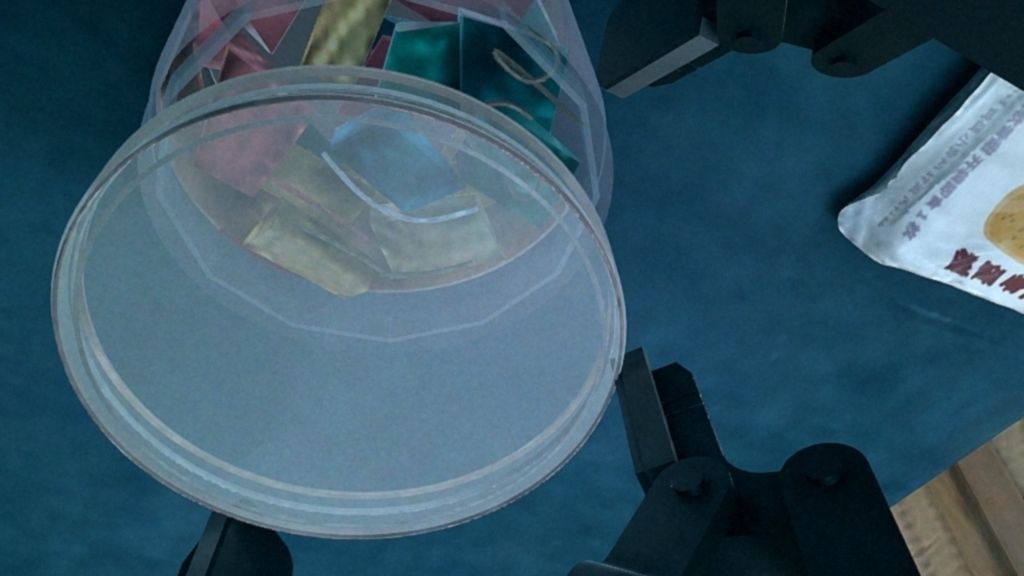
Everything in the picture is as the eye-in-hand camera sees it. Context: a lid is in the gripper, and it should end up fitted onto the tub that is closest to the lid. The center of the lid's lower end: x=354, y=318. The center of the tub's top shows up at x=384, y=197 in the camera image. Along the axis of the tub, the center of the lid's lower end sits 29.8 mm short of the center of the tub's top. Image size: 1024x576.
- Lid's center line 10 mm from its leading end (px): x=349, y=352
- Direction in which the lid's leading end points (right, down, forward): [-0.06, -0.58, 0.81]
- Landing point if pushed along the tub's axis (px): x=360, y=217
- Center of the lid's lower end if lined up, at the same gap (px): x=382, y=297

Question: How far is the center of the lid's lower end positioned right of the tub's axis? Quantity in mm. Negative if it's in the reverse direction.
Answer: -4.9

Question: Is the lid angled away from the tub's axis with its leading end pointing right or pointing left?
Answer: Right

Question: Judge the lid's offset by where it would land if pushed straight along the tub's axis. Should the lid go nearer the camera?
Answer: Yes

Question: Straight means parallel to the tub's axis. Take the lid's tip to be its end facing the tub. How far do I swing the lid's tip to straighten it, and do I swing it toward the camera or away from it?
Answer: 9°, toward the camera
